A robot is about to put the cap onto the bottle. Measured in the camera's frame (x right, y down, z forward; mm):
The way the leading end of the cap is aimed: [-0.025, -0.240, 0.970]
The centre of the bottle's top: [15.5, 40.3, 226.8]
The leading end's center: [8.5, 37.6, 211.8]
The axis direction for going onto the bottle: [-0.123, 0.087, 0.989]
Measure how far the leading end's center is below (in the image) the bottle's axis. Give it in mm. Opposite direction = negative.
-1.3
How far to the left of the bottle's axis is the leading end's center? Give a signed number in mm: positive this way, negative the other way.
8.8
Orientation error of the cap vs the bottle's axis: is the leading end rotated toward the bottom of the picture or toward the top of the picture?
up
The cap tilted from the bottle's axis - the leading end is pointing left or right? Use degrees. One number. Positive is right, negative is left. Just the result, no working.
5
